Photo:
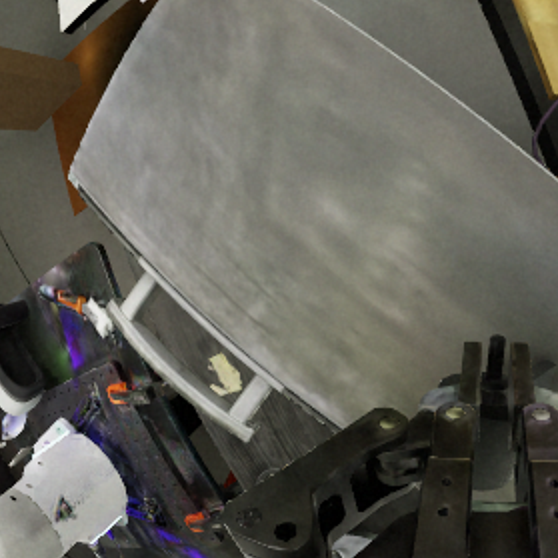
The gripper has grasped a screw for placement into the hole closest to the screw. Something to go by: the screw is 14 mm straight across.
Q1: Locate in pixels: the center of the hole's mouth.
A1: [487, 395]
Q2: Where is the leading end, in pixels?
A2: [492, 389]
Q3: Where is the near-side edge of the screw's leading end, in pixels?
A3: [490, 395]
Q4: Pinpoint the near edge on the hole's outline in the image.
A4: [485, 403]
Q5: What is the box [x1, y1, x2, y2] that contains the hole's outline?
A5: [468, 386, 506, 405]
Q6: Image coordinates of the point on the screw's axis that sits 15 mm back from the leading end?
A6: [496, 353]
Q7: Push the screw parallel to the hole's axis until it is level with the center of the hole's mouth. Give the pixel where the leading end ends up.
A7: [487, 407]
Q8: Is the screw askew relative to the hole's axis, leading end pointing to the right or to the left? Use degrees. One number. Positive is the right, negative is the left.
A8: 9
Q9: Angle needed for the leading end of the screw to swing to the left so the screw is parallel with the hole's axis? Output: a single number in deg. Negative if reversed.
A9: 9
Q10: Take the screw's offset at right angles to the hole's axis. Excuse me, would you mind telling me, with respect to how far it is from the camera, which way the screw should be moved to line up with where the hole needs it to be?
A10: Farther from the camera
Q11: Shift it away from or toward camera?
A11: Away
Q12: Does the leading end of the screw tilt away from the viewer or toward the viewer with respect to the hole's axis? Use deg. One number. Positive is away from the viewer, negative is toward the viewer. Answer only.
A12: 2
